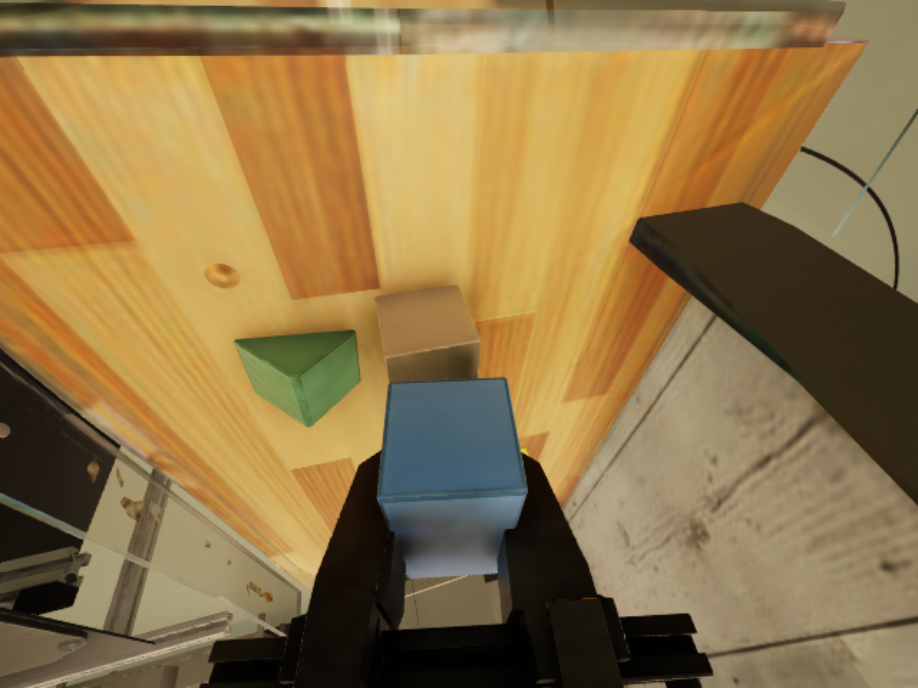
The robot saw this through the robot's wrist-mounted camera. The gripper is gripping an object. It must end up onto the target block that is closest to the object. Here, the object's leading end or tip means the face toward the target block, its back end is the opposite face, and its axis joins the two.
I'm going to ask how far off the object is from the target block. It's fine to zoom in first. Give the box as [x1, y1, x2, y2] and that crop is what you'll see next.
[280, 350, 600, 670]
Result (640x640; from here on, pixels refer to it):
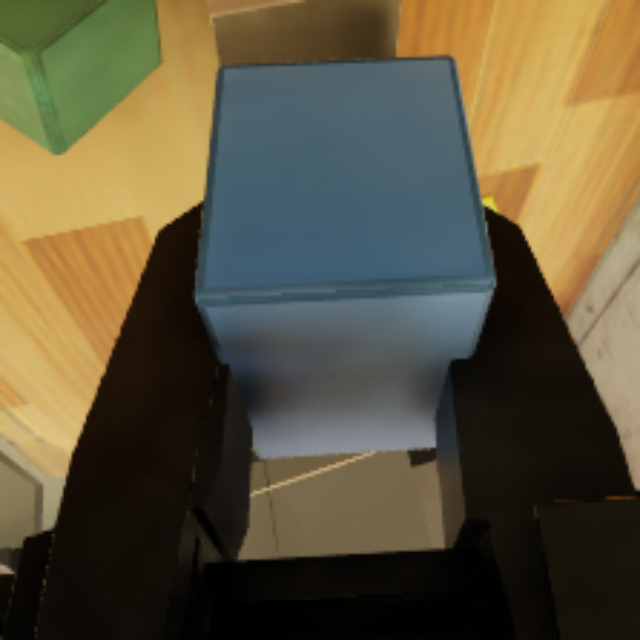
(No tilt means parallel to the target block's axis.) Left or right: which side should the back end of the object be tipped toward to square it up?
Right
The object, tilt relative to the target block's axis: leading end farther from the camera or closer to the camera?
Farther
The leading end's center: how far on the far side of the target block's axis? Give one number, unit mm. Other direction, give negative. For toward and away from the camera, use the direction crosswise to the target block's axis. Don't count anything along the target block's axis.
4.3
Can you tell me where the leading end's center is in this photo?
(341,183)
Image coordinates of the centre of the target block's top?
(312,61)
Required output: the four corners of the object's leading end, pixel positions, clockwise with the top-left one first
(215,60), (456,50), (424,265), (262,274)
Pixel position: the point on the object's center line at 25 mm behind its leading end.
(348,362)
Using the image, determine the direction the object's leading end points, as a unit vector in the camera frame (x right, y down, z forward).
[-0.05, -0.72, 0.69]
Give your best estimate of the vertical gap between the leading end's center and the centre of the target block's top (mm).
20.1 mm
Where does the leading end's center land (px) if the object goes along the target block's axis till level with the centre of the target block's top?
(313,77)
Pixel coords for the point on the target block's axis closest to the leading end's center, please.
(341,168)
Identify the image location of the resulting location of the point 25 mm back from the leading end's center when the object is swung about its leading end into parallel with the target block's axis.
(386,357)
